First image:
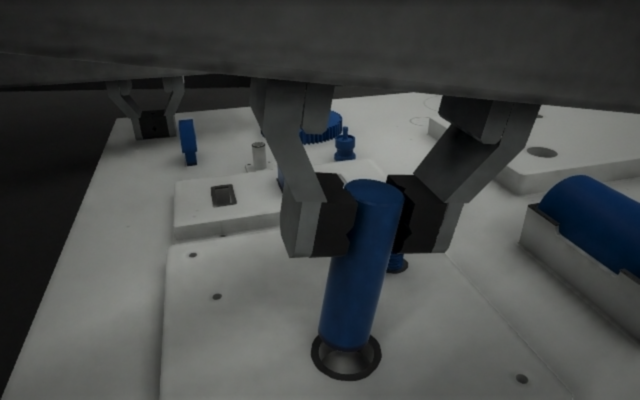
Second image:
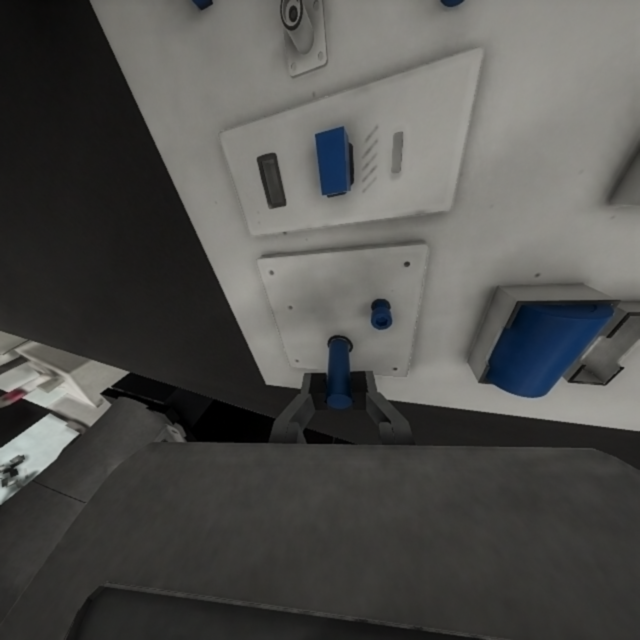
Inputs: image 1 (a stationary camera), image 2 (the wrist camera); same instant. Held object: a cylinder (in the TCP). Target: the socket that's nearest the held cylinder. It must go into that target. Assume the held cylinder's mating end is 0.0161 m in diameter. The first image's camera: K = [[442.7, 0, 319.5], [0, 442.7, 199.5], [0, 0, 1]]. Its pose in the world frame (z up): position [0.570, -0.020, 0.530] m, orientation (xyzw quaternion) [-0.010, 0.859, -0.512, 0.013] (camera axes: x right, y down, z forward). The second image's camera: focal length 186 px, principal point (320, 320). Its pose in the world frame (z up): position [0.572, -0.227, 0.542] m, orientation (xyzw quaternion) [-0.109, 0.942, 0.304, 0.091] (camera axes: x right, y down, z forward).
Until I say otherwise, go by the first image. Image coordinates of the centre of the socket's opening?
(346, 351)

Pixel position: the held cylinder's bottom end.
(343, 334)

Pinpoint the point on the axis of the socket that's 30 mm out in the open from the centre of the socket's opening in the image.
(348, 274)

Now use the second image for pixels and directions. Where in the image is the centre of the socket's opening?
(340, 345)

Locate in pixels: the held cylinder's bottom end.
(338, 346)

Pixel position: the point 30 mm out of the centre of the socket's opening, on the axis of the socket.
(333, 372)

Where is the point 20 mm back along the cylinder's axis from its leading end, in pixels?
(338, 364)

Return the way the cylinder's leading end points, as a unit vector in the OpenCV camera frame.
[0.08, -0.55, 0.83]

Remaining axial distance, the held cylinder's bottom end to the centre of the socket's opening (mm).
4 mm

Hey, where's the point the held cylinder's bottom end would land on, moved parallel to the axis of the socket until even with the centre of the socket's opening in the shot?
(339, 342)

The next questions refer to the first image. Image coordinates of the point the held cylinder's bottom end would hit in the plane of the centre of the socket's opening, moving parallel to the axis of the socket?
(342, 344)

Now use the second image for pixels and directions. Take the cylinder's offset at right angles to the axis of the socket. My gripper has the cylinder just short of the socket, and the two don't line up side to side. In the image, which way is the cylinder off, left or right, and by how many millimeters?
Left, 1 mm

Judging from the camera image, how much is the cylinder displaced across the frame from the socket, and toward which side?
1 mm toward the left

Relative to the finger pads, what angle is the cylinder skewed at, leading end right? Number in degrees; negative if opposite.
0

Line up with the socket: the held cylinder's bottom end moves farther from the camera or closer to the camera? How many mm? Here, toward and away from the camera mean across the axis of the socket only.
3 mm farther

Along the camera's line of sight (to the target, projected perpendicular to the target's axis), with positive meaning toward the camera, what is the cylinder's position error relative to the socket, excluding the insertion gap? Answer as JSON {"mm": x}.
{"mm": 3}

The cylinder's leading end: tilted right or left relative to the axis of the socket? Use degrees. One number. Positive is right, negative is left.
-9

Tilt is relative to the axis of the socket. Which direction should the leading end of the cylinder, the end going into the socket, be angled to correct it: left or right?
right

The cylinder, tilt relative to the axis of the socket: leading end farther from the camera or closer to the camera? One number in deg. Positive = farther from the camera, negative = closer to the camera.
2

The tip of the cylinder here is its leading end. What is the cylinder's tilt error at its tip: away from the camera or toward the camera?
The tip is off by 2° away from the camera.
